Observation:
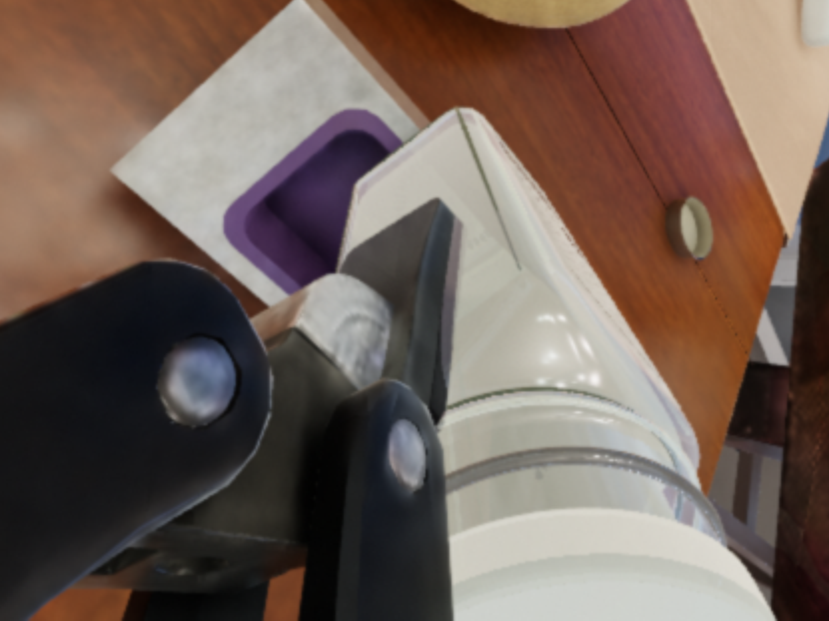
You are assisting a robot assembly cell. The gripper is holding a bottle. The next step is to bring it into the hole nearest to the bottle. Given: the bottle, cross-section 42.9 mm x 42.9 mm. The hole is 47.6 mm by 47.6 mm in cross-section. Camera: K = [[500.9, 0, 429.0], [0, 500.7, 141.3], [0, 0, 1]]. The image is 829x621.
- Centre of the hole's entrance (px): [352, 229]
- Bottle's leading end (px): [450, 197]
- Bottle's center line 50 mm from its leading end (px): [475, 312]
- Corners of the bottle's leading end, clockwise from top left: [344, 187], [465, 94], [553, 206], [437, 287]
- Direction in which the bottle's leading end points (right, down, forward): [-0.05, -0.33, 0.94]
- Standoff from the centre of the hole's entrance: 3.1 mm
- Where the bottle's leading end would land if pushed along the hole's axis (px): [449, 192]
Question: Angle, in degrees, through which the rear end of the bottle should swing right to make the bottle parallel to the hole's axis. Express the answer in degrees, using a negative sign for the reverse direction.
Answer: 2
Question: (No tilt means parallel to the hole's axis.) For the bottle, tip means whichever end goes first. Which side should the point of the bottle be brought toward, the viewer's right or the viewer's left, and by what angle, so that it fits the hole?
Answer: The viewer's left, 2°
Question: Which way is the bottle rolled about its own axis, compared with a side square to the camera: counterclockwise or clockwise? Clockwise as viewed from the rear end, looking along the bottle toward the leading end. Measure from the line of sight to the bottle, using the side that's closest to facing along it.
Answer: Counterclockwise
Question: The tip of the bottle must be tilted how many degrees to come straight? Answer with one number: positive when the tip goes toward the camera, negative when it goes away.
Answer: -2°
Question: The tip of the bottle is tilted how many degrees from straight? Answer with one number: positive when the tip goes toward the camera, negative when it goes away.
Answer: +2°
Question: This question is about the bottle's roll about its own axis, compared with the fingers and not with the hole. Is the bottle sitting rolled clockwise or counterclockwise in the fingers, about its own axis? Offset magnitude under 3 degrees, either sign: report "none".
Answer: none
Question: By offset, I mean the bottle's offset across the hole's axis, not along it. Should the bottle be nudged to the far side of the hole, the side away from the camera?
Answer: Yes
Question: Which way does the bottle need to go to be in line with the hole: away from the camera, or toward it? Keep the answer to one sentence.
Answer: It needs to go away from the camera.
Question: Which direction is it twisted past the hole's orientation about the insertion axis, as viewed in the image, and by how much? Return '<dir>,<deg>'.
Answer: clockwise,2
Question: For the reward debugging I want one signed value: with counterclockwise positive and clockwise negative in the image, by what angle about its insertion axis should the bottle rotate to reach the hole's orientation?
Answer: 2°
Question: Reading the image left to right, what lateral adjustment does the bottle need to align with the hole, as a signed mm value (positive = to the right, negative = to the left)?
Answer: -28.5 mm
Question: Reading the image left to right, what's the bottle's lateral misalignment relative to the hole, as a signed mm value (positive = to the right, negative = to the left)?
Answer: +28.5 mm
